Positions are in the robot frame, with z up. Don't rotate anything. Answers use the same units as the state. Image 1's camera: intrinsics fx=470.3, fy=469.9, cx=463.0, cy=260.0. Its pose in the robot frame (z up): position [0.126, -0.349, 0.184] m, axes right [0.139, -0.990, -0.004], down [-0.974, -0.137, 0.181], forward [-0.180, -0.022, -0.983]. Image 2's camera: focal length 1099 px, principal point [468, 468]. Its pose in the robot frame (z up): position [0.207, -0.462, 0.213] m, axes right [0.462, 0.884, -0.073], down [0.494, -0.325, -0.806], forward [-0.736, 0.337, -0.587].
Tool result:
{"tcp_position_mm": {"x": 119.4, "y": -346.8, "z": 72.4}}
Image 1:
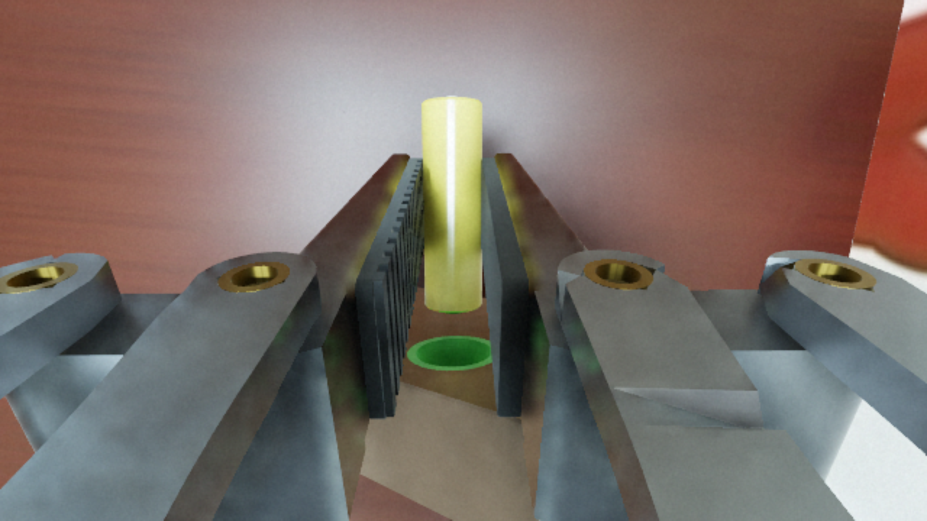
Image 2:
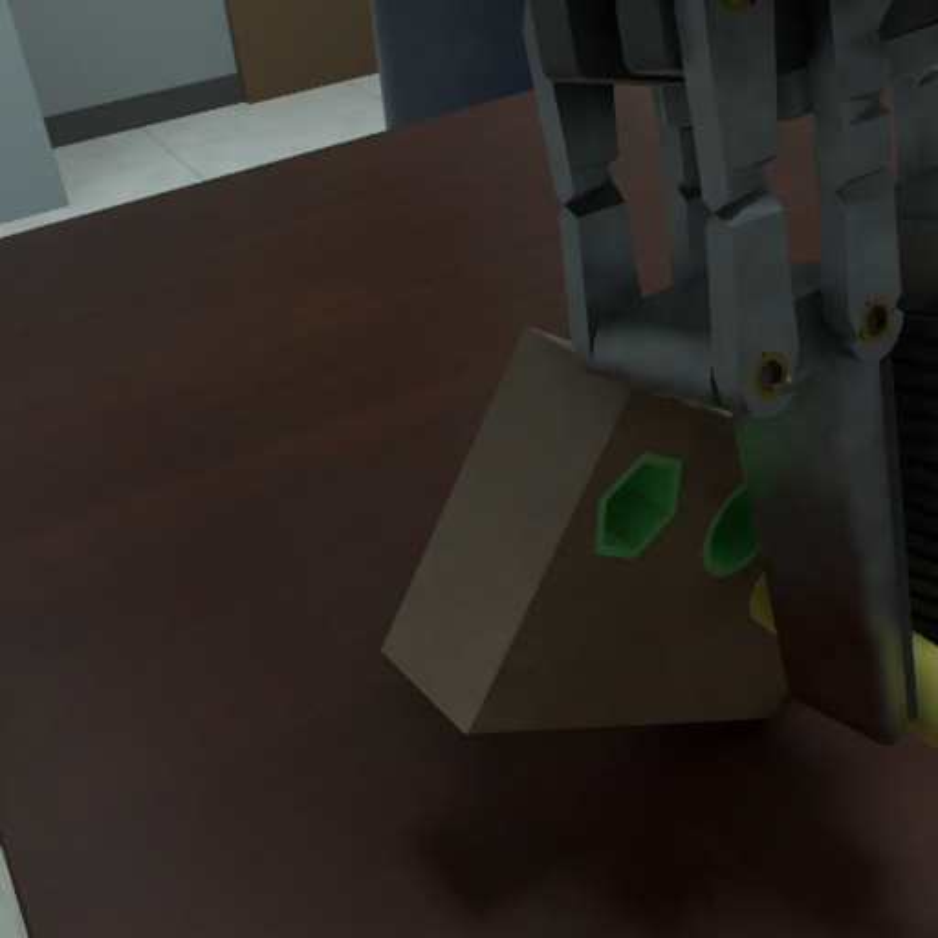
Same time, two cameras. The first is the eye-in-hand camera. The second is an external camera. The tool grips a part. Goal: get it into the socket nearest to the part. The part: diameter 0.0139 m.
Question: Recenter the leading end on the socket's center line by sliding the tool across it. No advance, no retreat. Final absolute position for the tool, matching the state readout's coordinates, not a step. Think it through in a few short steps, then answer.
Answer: Now at {"x": 119.4, "y": -346.8, "z": 72.4}
Move by {"x": 0.0, "y": -0.1, "z": 9.3}
x: 119.4 + 0.0 = 119.4
y: -346.8 - 0.1 = -346.9
z: 72.4 + 9.3 = 81.7
Final answer: {"x": 119.4, "y": -346.9, "z": 81.7}
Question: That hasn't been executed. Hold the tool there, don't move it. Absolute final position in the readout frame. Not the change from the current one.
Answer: {"x": 119.4, "y": -346.8, "z": 72.4}
